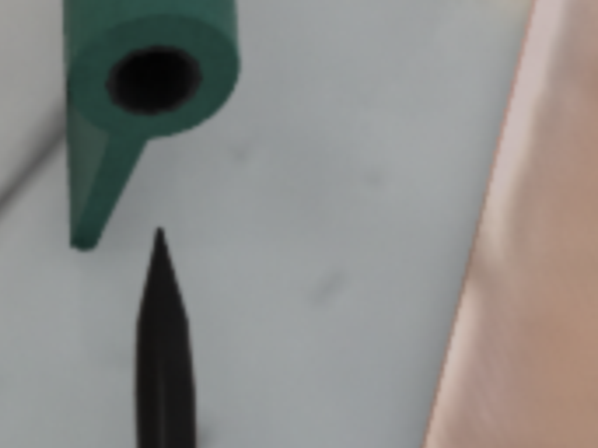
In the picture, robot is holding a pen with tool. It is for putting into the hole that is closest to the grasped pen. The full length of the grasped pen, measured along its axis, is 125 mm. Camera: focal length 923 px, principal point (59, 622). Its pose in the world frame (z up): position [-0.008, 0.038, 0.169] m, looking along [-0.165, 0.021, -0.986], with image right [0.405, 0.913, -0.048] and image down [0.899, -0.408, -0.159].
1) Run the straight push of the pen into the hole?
No. Swing the pen's rear end 9 degrees closer to the camera, pivoting on its leading end. Move the pen 1.7 mm closer to the camera. Then push it straight in.
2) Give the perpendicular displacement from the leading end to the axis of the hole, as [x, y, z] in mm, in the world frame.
[0.0, 0.1, 1.8]
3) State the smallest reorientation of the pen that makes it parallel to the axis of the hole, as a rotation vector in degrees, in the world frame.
[-3, -8, 0]
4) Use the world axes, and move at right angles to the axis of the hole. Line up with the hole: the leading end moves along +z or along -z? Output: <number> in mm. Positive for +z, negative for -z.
1.8
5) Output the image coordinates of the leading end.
(159, 228)
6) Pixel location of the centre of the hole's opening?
(153, 82)
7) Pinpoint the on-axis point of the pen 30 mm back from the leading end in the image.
(165, 433)
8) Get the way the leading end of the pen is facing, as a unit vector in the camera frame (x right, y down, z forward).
[-0.03, -1.00, 0.01]
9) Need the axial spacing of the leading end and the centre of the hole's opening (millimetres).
22.6 mm
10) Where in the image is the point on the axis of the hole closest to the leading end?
(160, 221)
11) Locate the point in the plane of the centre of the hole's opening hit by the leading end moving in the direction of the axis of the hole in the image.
(152, 90)
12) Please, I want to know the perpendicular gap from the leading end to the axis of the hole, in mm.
1.8 mm
